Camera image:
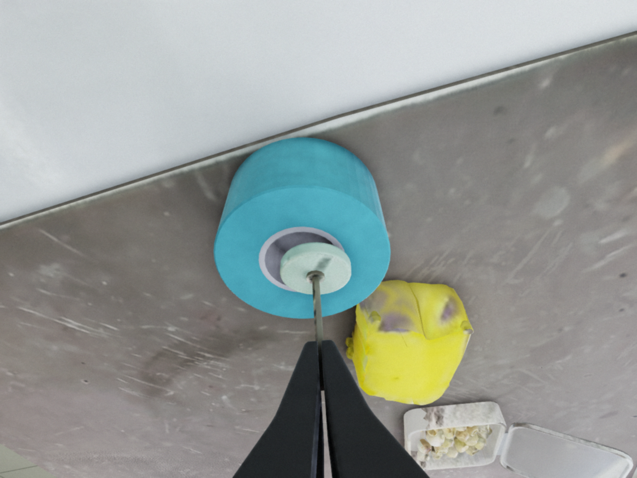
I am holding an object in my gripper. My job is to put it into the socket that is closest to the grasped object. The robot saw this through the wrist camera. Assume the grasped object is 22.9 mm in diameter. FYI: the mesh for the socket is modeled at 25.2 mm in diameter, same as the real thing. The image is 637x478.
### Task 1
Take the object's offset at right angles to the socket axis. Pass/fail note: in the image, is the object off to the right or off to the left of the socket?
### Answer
Off to the right
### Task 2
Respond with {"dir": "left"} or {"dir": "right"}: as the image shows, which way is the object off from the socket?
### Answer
{"dir": "right"}
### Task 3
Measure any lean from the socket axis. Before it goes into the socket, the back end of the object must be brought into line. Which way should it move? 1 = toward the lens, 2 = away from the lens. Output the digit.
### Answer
1
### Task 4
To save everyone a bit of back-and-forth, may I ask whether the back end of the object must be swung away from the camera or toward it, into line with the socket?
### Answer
Toward
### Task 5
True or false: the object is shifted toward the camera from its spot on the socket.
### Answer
True
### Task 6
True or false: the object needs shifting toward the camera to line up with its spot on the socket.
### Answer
False
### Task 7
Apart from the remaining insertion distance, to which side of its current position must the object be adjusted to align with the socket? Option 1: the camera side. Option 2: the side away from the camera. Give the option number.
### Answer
2
